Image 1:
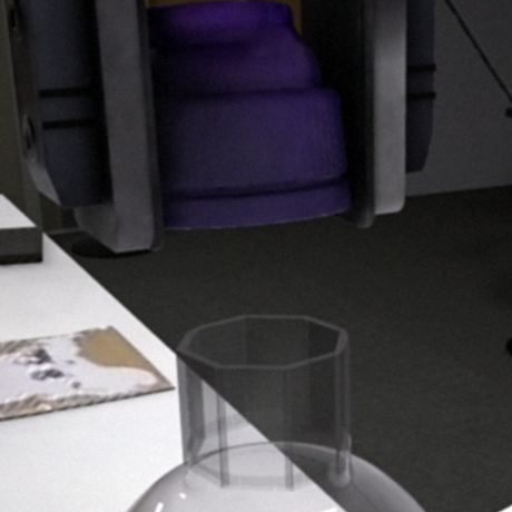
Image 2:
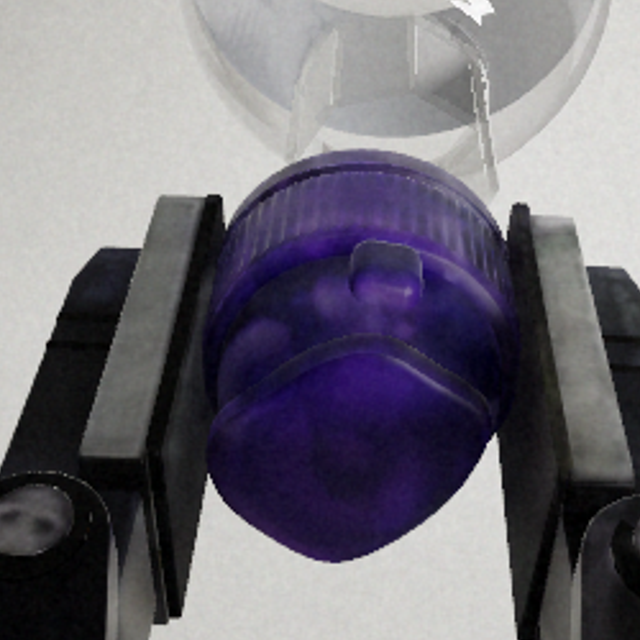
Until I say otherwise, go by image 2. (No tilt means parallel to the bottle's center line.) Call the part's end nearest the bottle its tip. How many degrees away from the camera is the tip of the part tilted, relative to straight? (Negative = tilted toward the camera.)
8°

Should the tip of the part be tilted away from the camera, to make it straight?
No

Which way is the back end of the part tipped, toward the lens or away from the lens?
Toward the lens

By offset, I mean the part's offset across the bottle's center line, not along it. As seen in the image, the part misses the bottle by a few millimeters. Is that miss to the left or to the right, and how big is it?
To the left, 3.1 mm

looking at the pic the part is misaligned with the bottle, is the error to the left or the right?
to the left
